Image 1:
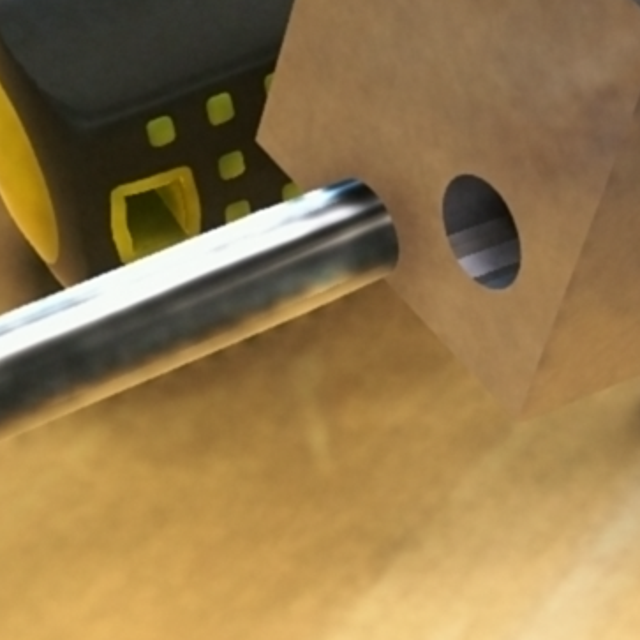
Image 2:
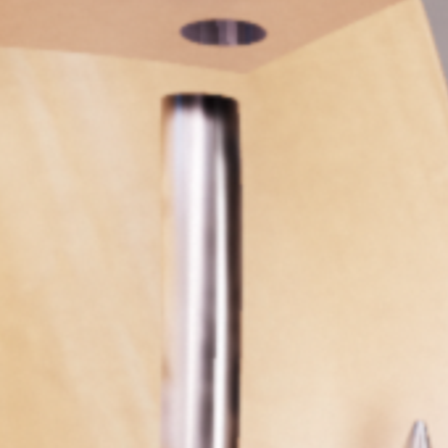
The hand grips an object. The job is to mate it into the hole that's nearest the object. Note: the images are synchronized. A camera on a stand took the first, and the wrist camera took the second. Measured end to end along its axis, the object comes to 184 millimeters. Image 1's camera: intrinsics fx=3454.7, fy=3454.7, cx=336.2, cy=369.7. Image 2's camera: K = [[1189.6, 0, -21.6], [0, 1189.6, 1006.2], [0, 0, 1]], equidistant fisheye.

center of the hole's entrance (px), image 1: (481, 232)
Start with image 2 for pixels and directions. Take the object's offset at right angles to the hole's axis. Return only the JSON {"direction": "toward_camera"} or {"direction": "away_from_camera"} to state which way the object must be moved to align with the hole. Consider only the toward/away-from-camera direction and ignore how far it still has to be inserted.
{"direction": "away_from_camera"}
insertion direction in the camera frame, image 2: [-0.05, -0.90, -0.44]
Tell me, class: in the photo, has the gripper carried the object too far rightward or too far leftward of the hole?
It has carried it too far leftward.
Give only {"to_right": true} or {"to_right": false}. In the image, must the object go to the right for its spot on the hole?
{"to_right": true}
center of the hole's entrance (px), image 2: (223, 33)
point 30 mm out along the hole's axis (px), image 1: (168, 344)
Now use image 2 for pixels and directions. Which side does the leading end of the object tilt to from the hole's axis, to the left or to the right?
right
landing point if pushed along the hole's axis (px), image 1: (454, 196)
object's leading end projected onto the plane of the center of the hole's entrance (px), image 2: (194, 26)
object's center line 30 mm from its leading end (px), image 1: (34, 357)
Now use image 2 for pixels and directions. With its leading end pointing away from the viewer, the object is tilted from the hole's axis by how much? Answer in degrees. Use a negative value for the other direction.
-3
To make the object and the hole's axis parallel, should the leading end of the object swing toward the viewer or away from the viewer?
away
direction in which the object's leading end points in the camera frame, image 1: [0.80, -0.33, 0.50]
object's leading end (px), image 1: (367, 227)
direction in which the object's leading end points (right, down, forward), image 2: [-0.02, -0.87, -0.50]
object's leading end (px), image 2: (199, 100)
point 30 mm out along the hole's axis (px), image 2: (239, 294)
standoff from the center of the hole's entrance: 8.8 mm
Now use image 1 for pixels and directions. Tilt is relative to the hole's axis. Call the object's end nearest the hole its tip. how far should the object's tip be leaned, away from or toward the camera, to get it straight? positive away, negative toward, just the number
+4°
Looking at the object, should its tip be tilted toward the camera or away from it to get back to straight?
away
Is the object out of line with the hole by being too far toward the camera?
No
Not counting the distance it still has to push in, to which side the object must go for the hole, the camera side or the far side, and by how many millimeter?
To the camera side, 1.8 mm.
